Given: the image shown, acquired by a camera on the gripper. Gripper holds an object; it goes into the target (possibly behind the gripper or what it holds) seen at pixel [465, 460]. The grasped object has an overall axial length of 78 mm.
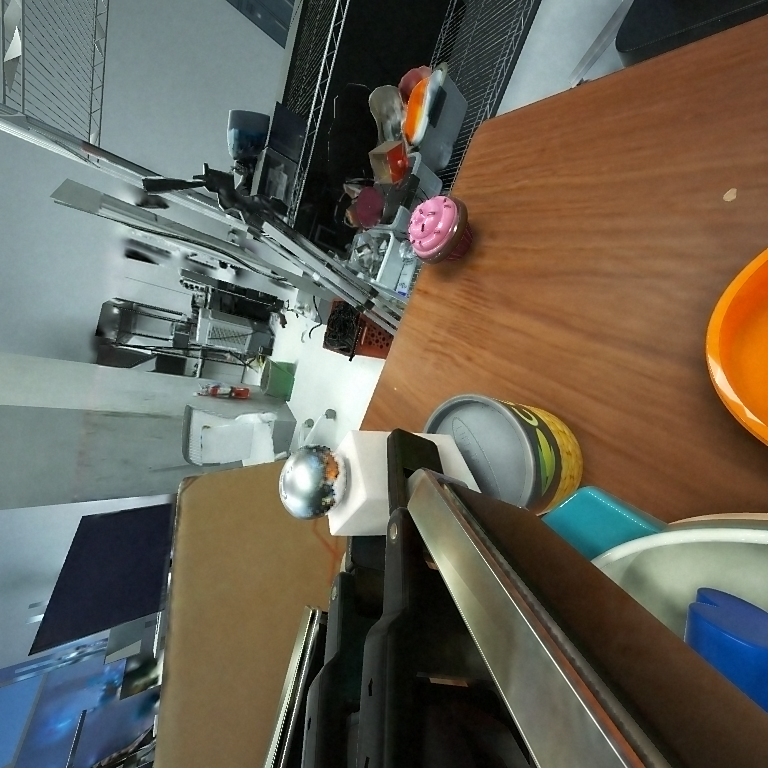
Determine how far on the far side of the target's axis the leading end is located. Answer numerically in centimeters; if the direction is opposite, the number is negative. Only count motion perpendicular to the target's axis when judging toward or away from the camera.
0.84
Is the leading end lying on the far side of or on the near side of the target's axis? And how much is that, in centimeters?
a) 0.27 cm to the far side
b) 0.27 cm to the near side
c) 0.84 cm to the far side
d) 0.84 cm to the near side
c
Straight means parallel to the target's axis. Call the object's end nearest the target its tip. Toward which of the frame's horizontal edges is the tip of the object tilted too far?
Toward the bottom edge
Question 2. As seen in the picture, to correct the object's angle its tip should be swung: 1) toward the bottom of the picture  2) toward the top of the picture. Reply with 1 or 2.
2
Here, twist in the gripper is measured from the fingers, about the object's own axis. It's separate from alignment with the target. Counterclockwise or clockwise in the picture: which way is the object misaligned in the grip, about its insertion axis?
clockwise
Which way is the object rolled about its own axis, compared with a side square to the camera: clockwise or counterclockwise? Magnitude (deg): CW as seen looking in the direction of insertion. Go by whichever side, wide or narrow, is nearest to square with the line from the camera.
counterclockwise, 31 degrees
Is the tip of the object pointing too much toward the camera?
Yes
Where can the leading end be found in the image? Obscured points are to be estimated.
(444, 484)
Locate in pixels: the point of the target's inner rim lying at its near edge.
(523, 452)
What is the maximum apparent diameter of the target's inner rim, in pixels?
127 px
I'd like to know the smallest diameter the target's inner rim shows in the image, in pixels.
100 px
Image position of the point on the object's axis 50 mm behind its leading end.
(354, 481)
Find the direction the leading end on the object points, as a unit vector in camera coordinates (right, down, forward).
[0.83, 0.21, 0.52]
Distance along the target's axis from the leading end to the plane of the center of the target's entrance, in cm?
0.80 cm
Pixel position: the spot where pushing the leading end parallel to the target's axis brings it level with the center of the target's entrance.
(455, 483)
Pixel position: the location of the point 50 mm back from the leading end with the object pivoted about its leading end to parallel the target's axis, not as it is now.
(357, 495)
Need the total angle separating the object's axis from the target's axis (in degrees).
6 degrees
